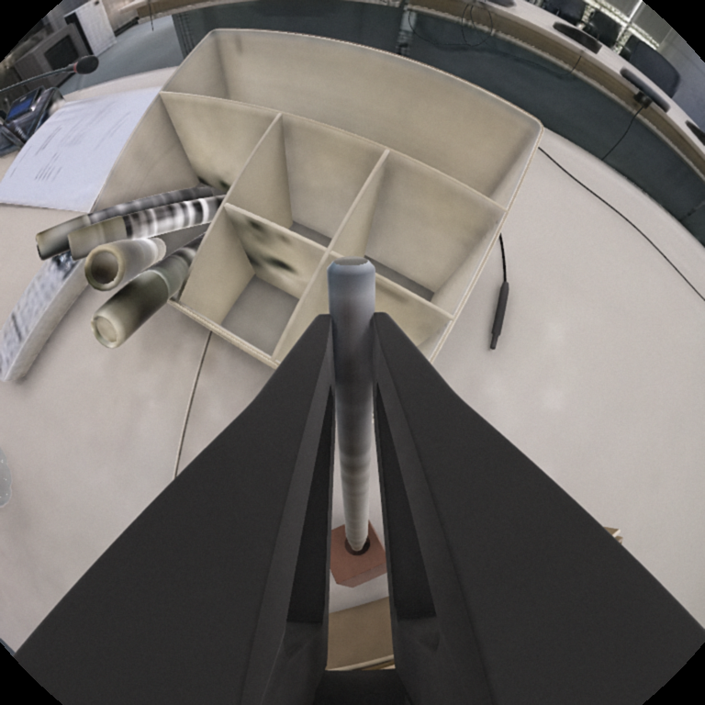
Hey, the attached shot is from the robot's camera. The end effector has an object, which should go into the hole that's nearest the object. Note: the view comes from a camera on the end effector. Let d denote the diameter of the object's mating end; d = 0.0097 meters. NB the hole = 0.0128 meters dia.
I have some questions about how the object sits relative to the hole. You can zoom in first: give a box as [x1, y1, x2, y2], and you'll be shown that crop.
[300, 490, 400, 590]
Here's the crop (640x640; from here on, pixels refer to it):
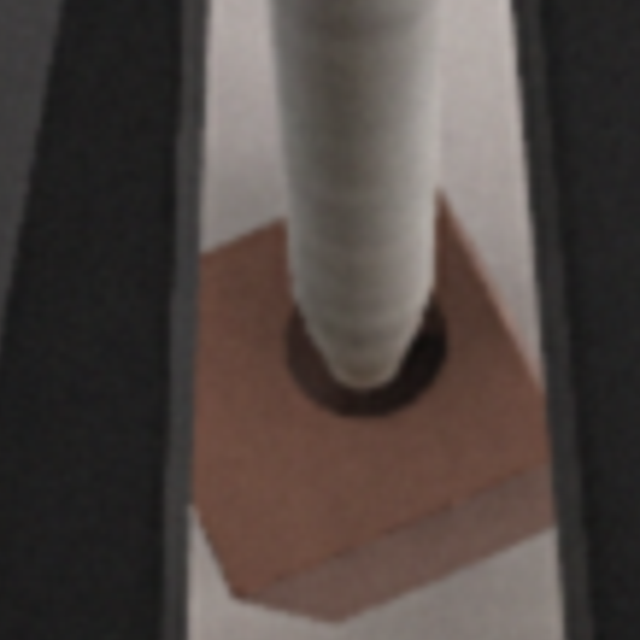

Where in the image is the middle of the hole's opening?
x=365, y=341

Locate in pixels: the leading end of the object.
x=363, y=360

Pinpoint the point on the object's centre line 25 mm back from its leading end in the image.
x=361, y=227

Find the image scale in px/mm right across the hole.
12.7

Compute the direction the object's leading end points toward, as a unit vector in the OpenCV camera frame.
[0.02, 0.84, 0.54]

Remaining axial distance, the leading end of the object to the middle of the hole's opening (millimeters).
1.5 mm

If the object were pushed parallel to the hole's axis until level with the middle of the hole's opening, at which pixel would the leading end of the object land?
x=367, y=363

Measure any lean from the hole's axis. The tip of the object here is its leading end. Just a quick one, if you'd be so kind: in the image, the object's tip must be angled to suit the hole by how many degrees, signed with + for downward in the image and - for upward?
-11°

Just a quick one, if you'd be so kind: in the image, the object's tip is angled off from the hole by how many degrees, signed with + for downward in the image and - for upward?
+11°

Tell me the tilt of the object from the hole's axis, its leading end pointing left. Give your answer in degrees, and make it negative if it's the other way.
+10
